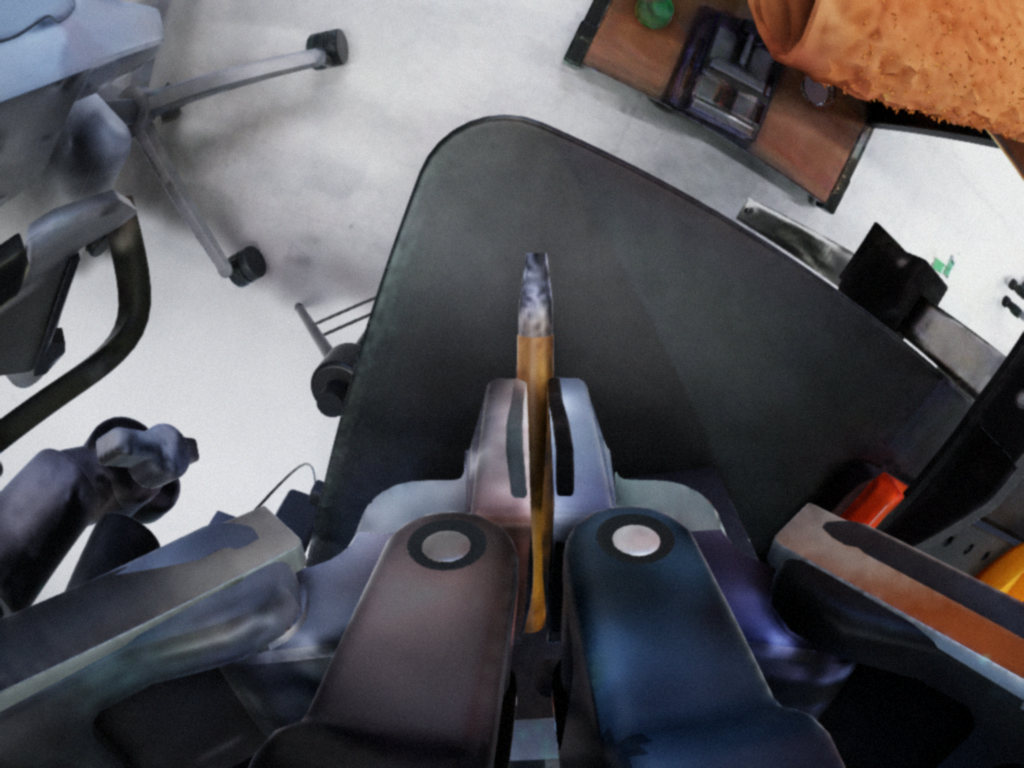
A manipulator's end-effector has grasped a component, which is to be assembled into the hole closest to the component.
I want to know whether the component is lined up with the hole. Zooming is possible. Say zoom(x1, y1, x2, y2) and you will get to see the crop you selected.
zoom(450, 508, 710, 768)
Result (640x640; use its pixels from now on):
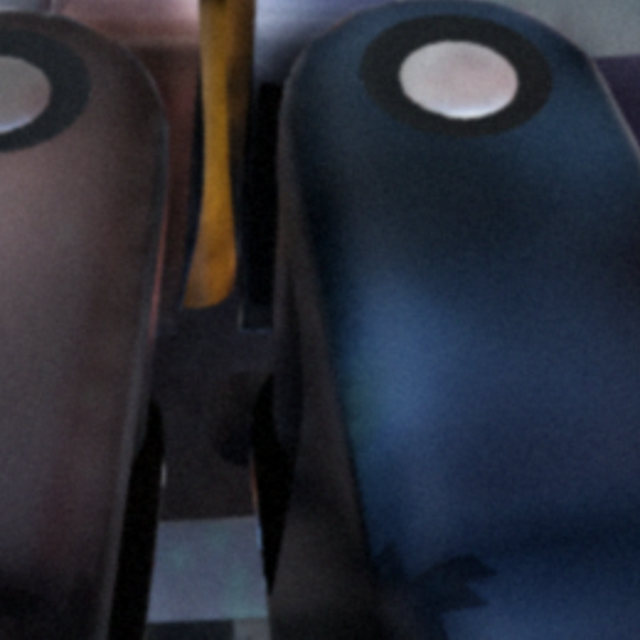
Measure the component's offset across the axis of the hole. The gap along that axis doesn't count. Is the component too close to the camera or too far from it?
Too far
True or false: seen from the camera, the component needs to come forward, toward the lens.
True
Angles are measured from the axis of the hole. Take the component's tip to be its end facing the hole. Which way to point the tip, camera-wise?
Away from the camera.
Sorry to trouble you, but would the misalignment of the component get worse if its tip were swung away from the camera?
No
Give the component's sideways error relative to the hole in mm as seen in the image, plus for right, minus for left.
-3 mm
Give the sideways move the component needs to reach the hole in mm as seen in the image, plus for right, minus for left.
+3 mm
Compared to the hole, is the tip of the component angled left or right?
Left.
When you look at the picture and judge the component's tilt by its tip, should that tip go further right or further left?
The tip should go further right.
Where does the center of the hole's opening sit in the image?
[261, 417]
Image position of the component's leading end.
[196, 289]
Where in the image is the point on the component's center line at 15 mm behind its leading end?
[200, 149]
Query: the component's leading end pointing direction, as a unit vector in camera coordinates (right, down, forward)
[0.00, 0.97, 0.26]
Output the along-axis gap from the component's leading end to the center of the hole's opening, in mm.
9 mm
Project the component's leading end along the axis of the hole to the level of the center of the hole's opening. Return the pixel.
[208, 345]
